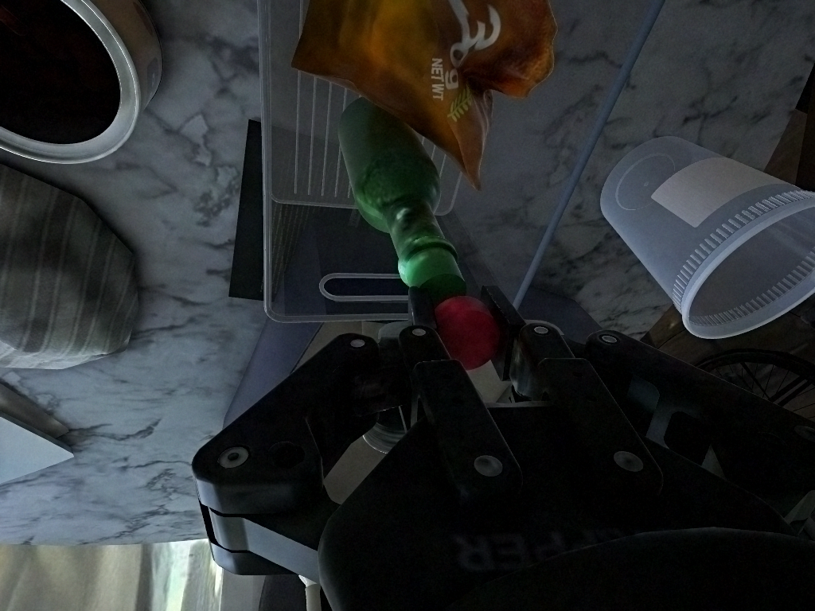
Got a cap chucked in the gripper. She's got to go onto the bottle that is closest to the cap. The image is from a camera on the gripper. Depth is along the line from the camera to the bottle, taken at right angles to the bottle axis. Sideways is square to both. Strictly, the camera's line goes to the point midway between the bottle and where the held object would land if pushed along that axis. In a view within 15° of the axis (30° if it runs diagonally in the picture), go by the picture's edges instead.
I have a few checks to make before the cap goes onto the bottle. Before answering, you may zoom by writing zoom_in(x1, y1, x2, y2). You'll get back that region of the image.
zoom_in(380, 240, 510, 370)
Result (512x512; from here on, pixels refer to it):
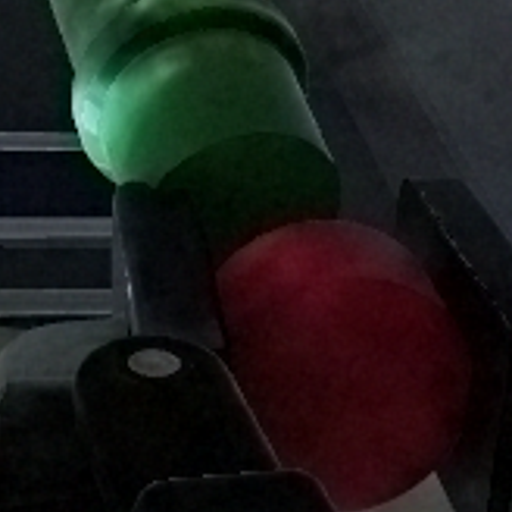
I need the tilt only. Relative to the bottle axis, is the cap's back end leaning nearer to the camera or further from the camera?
Nearer
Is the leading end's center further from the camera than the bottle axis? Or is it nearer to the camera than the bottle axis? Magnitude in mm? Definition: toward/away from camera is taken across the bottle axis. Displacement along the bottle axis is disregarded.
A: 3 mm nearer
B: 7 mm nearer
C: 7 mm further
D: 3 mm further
D
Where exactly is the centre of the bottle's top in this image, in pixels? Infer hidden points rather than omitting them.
(241, 216)
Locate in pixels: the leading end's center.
(312, 334)
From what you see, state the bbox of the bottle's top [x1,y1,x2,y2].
[138, 132, 342, 293]
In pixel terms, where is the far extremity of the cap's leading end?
(354, 433)
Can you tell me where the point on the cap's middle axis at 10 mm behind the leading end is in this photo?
(335, 385)
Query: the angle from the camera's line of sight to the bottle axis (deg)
45 degrees
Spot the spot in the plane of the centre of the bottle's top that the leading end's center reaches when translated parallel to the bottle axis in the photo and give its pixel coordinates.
(267, 228)
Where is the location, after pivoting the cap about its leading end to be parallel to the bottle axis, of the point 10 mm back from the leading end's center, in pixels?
(345, 411)
